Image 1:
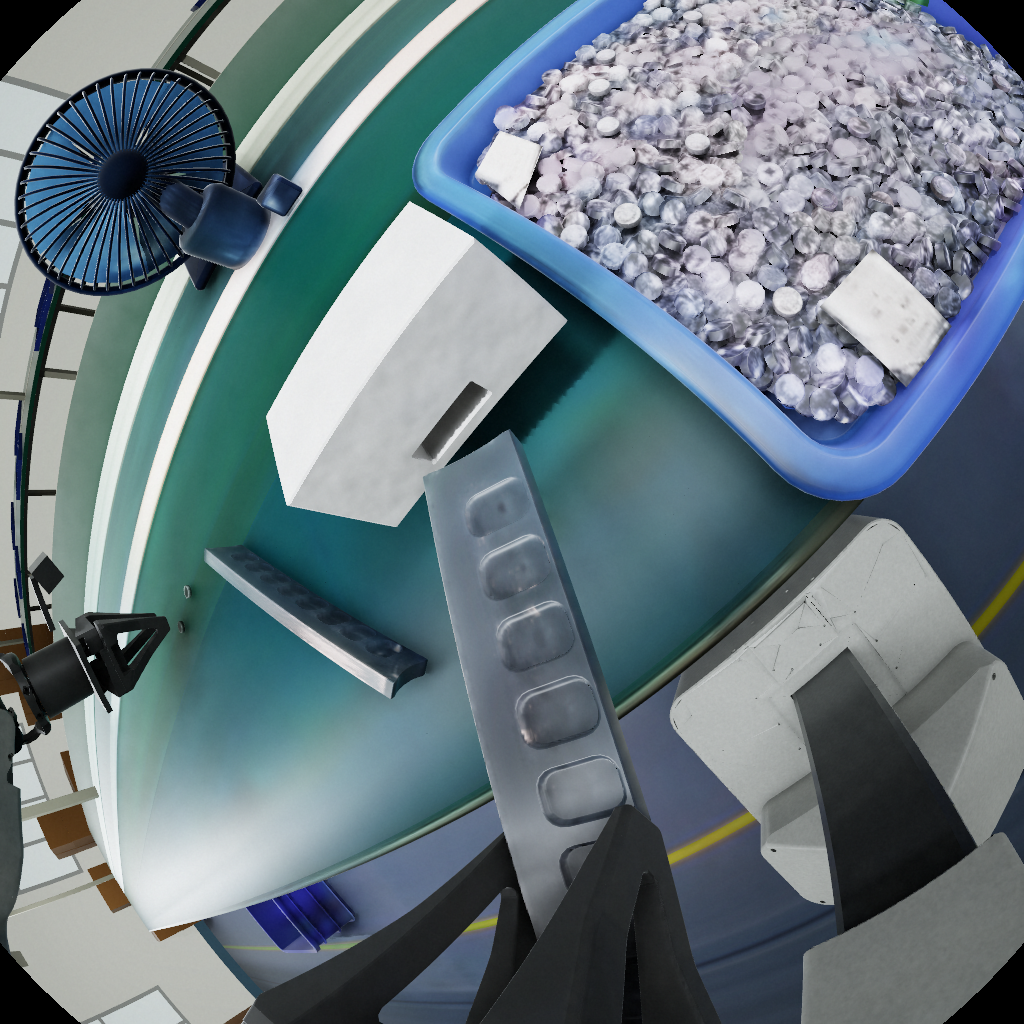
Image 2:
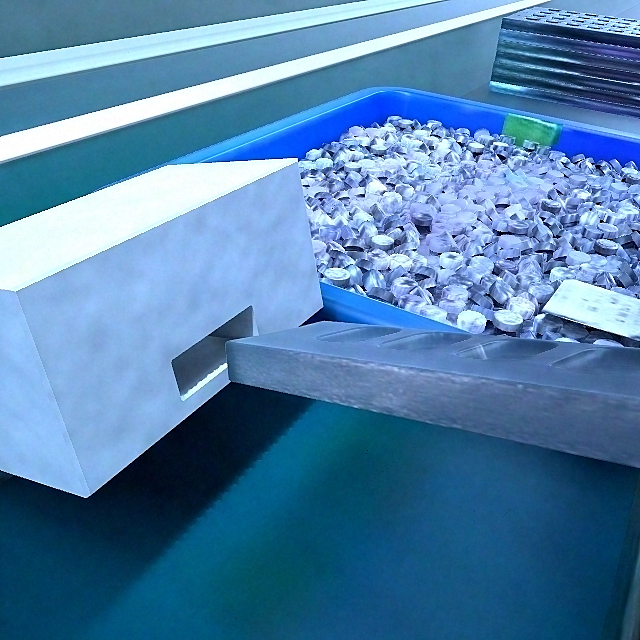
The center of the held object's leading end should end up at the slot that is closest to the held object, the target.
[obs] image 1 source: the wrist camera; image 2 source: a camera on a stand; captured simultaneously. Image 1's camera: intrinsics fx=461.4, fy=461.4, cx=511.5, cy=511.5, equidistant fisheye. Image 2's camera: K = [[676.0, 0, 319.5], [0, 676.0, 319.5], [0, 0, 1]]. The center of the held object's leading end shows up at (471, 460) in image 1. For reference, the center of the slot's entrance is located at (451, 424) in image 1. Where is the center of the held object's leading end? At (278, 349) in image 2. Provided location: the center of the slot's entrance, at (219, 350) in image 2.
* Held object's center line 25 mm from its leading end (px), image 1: (488, 522)
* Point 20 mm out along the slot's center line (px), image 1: (476, 459)
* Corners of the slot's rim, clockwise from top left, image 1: (470, 380), (493, 393), (434, 464), (410, 456)
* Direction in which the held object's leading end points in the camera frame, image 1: [-0.25, -0.81, 0.53]
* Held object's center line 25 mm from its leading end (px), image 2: (347, 358)
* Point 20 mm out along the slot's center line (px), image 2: (277, 358)
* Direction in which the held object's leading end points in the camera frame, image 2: [-0.68, -0.06, 0.73]
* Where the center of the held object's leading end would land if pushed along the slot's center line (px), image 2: (216, 341)
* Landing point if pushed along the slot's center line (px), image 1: (445, 422)
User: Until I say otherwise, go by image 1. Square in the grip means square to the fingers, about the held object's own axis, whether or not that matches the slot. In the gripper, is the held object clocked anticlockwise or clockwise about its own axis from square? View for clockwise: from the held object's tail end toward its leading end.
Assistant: Clockwise
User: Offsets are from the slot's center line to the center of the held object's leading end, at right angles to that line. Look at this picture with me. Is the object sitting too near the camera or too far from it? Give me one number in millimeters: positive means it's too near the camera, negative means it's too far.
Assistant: +2.6 mm
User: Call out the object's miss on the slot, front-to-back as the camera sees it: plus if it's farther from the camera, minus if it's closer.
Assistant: -2.6 mm
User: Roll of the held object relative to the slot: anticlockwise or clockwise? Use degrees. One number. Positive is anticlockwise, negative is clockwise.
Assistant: -15
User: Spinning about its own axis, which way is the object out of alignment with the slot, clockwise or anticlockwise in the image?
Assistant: It's out clockwise.
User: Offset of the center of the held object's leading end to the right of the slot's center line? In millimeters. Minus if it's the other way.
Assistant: -1.3
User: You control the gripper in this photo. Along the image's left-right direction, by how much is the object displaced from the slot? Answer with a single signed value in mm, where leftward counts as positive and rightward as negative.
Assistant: +1.3 mm
